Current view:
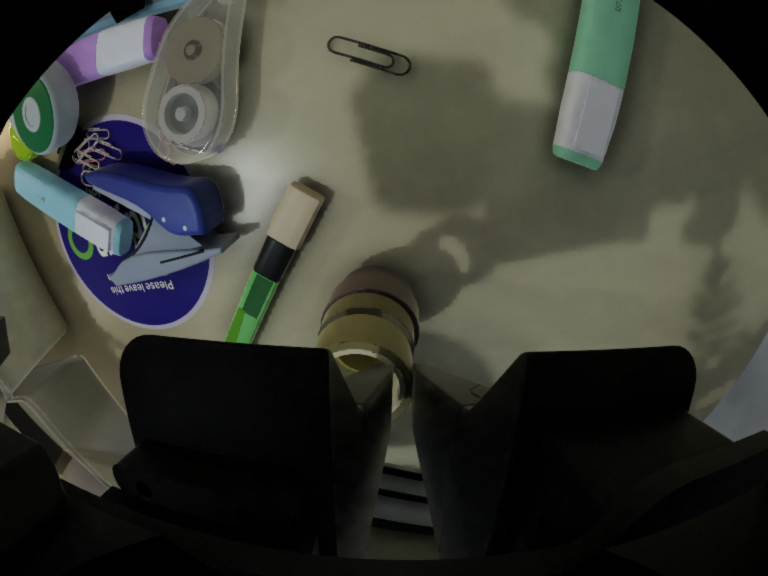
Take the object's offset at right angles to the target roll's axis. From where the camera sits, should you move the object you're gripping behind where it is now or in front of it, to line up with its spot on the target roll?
Behind
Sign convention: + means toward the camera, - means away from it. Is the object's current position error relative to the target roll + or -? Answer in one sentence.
The error is +.
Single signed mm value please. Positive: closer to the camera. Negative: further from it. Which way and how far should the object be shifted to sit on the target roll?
-8.0
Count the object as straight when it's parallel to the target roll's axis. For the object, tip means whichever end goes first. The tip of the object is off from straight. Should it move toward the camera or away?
toward
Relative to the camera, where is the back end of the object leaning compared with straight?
Toward the camera
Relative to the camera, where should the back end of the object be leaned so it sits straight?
Away from the camera
